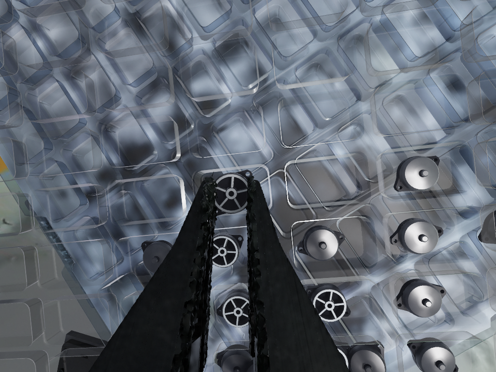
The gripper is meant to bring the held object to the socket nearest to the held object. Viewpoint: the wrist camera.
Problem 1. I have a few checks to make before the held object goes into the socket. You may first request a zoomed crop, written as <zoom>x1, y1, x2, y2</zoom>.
<zoom>160, 120, 310, 270</zoom>
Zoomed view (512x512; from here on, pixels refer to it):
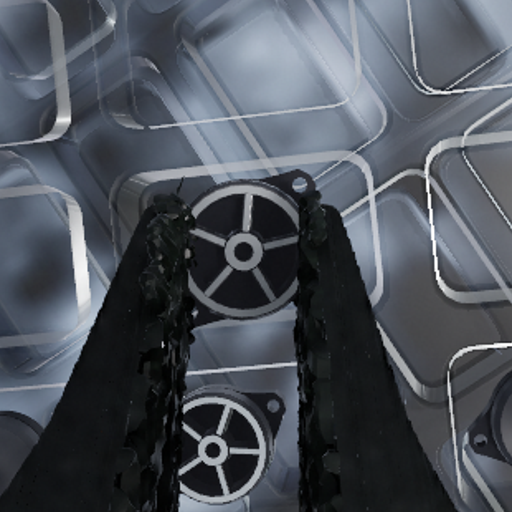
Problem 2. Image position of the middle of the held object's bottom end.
(245, 247)
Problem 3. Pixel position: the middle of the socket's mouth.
(247, 242)
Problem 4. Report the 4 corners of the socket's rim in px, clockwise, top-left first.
(110, 174), (370, 143), (388, 313), (127, 338)
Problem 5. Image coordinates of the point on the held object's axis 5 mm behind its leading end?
(244, 250)
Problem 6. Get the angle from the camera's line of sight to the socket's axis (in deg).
9
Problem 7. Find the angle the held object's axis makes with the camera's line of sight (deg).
5
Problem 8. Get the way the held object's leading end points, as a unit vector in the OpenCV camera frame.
[-0.03, -0.06, 1.00]
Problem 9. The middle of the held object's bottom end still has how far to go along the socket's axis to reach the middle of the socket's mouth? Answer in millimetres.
Hard to tell when looking along the axis: probably 4 to 18 mm. A side view would settle it.
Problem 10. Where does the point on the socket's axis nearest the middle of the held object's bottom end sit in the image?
(230, 245)
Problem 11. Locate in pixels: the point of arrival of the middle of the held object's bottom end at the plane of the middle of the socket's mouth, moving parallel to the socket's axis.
(260, 244)
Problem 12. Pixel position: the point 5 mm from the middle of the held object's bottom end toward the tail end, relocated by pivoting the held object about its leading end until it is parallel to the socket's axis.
(239, 248)
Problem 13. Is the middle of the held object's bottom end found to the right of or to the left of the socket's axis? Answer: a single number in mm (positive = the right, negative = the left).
2.1
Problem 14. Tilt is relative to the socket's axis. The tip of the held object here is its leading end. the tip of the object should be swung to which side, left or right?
right
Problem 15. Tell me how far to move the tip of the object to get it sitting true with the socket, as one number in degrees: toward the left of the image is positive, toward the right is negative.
-7°
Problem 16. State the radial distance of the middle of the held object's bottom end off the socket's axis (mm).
2.1
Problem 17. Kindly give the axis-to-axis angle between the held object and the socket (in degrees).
8
